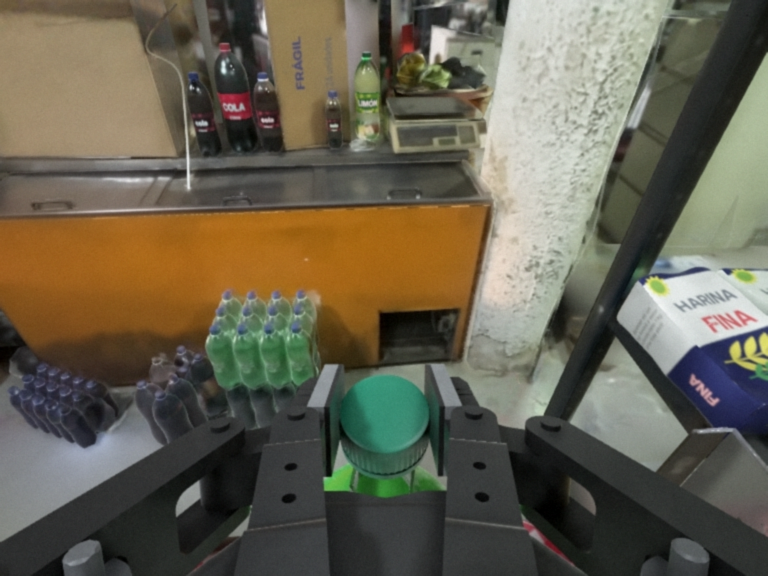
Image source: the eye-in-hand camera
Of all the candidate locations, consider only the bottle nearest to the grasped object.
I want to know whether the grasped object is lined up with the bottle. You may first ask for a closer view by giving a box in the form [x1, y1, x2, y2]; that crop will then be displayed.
[290, 380, 470, 560]
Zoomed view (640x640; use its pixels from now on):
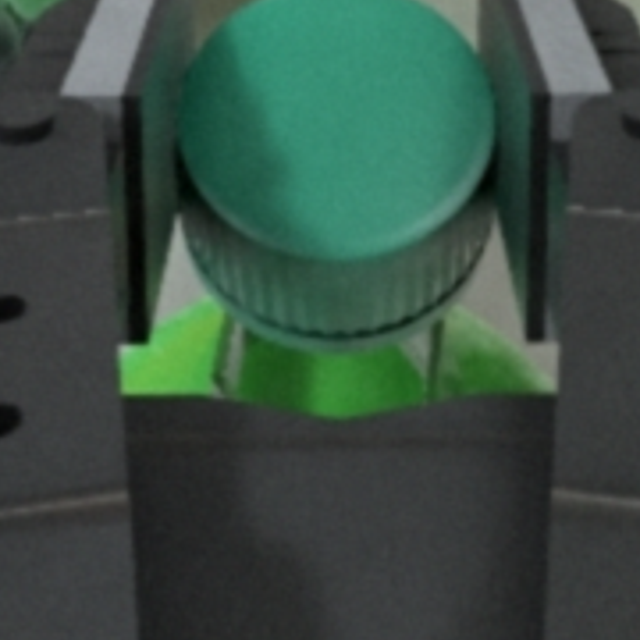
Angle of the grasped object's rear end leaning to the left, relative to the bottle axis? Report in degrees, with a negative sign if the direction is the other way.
1
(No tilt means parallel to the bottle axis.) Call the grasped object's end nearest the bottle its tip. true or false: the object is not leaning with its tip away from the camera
false
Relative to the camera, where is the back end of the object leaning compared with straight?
Toward the camera
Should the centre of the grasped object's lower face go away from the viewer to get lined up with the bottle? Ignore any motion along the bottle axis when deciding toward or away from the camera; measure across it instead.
no
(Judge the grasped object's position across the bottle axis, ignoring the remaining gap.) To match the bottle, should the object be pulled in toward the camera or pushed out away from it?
Pulled in
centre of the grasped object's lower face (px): [336, 197]
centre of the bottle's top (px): [329, 347]
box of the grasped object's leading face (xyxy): [180, 65, 493, 353]
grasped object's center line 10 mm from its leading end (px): [336, 142]
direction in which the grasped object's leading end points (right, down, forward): [0.00, 0.77, 0.64]
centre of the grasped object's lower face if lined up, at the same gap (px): [332, 224]
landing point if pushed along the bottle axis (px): [333, 321]
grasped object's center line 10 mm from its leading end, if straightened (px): [338, 138]
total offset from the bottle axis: 3.0 mm
